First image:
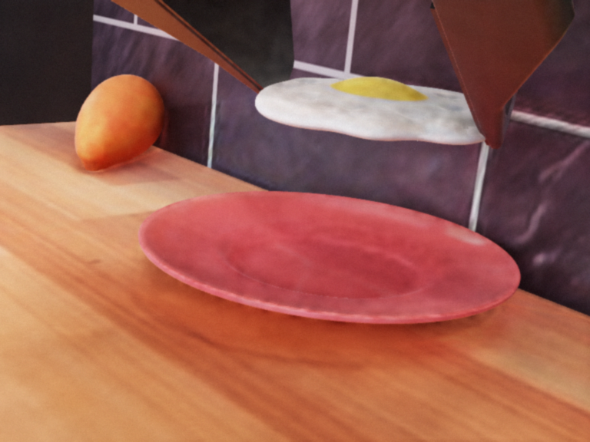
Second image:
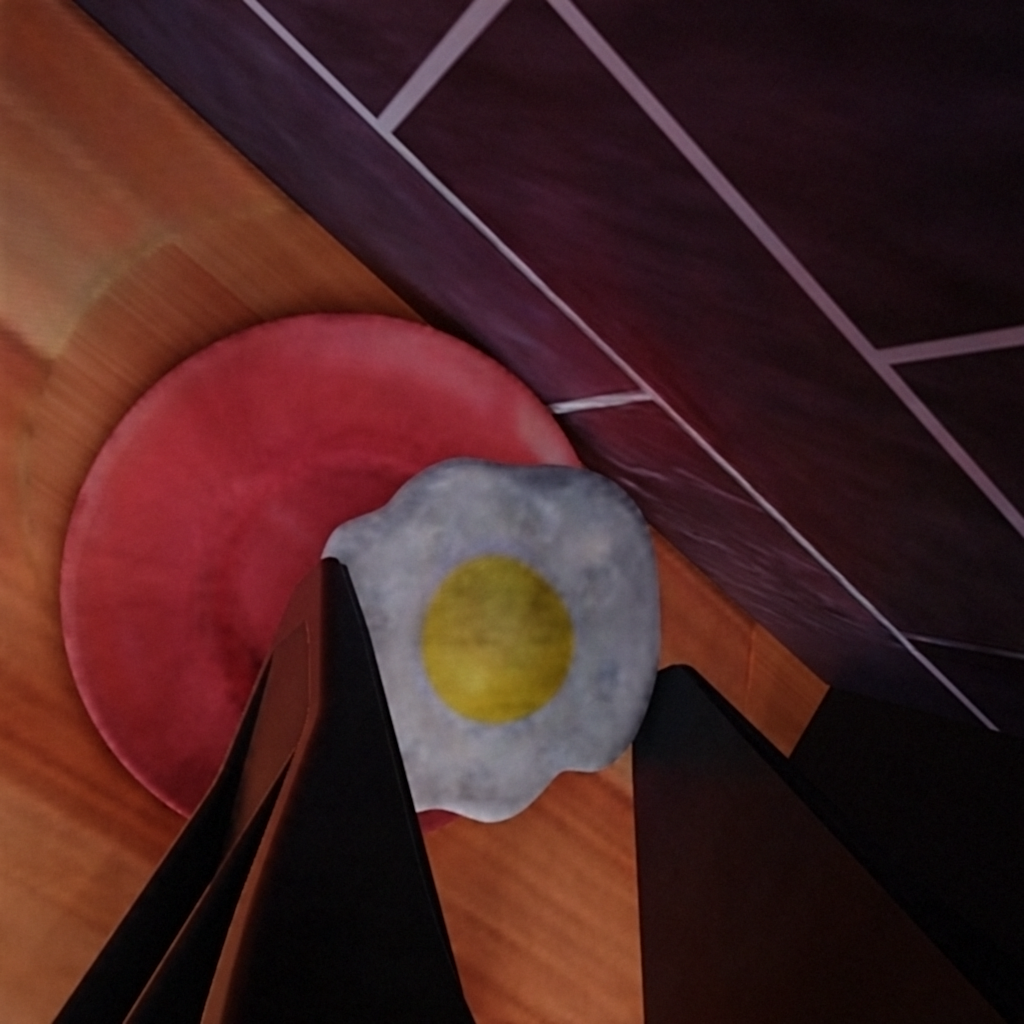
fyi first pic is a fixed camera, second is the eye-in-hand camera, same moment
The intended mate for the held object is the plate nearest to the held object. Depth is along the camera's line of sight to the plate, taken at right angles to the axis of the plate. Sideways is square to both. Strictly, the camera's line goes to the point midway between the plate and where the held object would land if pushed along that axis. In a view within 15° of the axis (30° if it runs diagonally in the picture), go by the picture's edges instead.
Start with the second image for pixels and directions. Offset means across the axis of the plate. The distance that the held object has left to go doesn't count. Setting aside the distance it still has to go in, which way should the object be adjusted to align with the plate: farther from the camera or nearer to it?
Nearer
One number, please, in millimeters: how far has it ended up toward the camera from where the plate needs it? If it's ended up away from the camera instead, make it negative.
-8.4 mm
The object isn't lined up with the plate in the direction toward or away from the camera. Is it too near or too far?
Too far
